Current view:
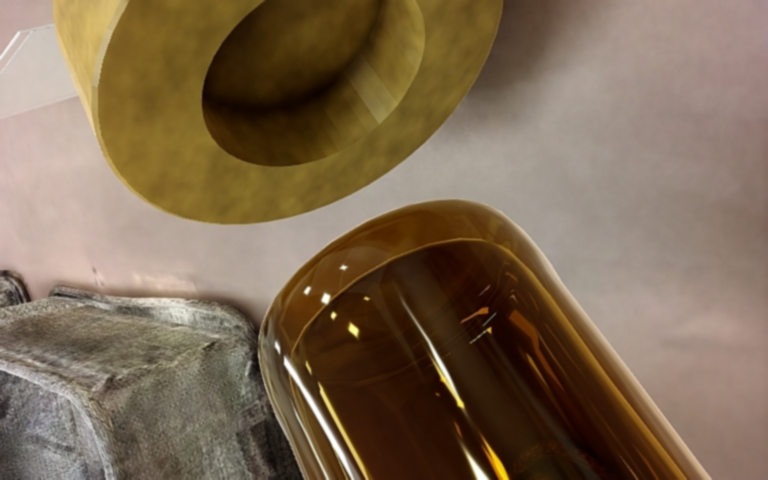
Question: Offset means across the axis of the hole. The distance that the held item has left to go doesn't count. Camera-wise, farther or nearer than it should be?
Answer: Nearer
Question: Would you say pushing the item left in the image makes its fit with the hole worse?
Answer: Yes
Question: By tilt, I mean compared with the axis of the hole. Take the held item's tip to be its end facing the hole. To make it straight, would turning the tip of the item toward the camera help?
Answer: Yes
